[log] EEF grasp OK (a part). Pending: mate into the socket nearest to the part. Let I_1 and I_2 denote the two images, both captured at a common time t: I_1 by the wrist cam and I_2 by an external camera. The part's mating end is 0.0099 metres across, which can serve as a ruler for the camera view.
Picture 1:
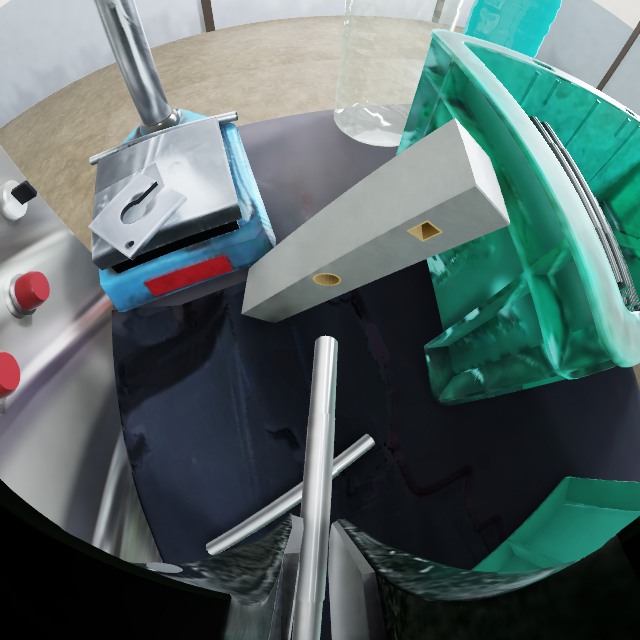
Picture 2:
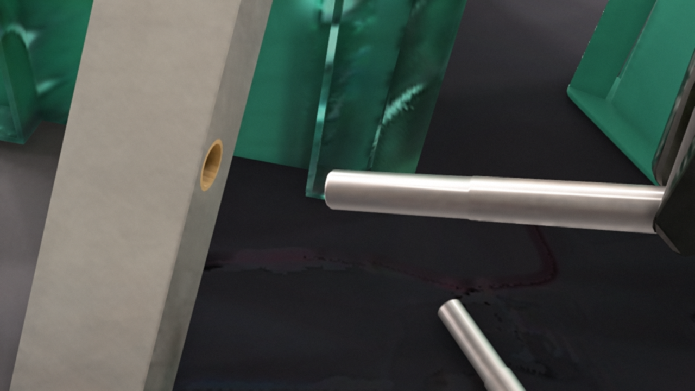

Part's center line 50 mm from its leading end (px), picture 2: (537, 202)
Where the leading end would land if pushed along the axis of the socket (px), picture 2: (214, 154)
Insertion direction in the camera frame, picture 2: [-0.95, -0.29, 0.09]
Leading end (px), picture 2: (329, 189)
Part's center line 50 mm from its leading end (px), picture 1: (319, 454)
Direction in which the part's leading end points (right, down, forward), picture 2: [-0.95, -0.06, 0.29]
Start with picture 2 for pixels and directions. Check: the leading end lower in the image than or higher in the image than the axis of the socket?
Higher
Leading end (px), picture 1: (326, 341)
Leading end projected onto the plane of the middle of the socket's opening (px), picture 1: (330, 277)
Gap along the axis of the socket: 30.9 mm
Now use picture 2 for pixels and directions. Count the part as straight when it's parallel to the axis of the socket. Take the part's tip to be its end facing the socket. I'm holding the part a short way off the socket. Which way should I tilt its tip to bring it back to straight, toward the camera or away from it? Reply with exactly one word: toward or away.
toward
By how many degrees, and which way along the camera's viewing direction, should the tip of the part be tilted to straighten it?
13° toward the camera
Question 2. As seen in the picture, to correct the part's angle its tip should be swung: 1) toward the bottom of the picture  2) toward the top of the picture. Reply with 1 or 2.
2
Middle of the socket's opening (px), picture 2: (211, 165)
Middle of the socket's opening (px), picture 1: (327, 279)
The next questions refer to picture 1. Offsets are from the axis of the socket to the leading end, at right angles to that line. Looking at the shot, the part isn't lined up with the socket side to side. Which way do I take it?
Left
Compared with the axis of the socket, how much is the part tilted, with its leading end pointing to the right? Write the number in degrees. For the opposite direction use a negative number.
0
